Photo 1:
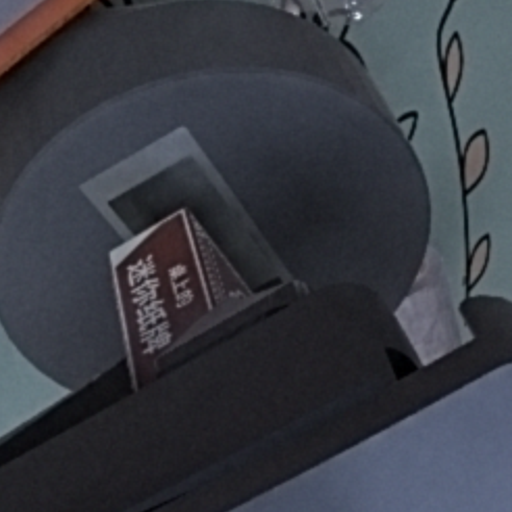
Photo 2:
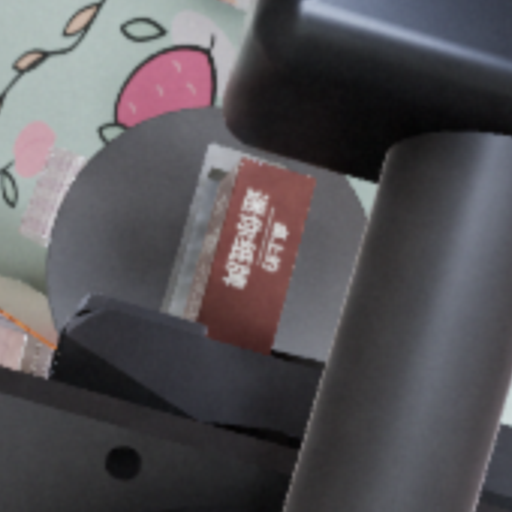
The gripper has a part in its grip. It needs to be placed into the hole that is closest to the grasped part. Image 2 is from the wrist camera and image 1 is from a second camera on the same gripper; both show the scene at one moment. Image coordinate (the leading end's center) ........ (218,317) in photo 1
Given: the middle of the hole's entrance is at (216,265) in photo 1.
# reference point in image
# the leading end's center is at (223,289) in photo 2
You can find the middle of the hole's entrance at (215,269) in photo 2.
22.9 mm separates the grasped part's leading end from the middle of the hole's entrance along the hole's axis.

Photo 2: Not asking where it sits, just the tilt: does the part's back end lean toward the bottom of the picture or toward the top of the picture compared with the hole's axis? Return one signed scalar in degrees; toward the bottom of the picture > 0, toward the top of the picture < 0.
1
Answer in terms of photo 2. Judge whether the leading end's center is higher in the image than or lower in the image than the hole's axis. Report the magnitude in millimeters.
6.8 mm lower
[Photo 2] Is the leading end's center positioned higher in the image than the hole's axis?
no
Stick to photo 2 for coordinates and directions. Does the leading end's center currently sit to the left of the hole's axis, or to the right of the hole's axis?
left
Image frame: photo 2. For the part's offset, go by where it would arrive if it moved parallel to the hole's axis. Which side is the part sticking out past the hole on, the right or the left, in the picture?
left
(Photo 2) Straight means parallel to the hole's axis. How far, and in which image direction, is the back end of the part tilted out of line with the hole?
2° to the left
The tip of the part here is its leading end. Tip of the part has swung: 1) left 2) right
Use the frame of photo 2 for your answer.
2
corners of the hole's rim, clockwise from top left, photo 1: (106,202), (190,154), (310,321), (236,358)
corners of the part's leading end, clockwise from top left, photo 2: (220,180), (281,198), (226,402), (162,385)
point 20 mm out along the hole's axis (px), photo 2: (226,266)
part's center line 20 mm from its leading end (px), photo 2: (233,290)
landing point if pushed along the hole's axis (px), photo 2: (211,290)
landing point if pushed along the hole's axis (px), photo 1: (200,249)
